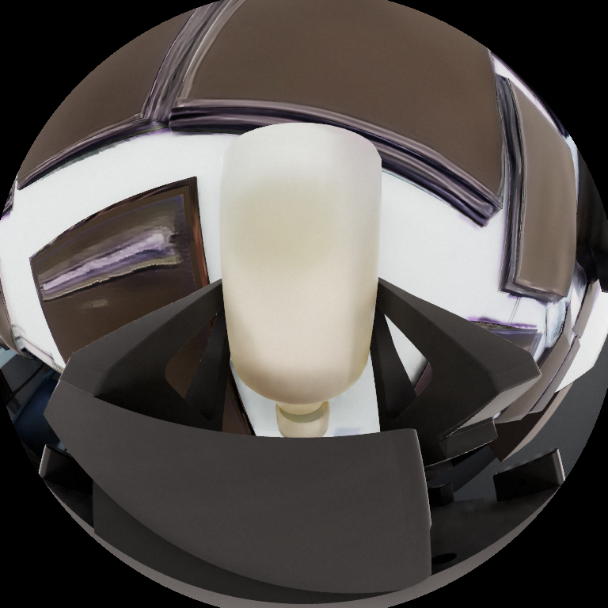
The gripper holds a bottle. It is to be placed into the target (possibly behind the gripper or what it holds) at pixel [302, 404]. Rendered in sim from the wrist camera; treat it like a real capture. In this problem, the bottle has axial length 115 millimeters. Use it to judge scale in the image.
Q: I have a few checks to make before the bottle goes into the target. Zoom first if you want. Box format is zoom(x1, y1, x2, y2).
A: zoom(150, 180, 450, 480)
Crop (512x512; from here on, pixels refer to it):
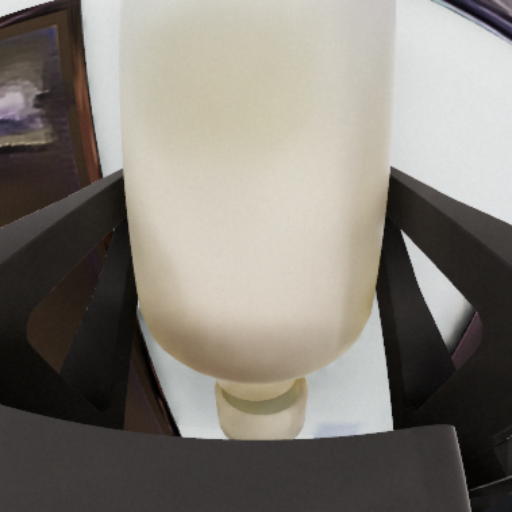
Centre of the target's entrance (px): [261, 383]
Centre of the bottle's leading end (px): [255, 370]
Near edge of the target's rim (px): [262, 415]
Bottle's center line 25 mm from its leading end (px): [256, 306]
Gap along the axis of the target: 6.0 mm
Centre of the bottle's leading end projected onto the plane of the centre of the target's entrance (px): [256, 383]

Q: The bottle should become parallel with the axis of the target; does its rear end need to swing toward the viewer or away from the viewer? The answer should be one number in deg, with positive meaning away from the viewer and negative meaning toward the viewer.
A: -1

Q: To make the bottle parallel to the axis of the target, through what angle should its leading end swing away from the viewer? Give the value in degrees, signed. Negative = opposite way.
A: 1

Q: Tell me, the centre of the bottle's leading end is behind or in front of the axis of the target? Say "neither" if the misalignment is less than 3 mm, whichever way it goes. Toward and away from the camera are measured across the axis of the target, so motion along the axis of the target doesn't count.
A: neither
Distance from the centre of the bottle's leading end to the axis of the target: 1.8 mm
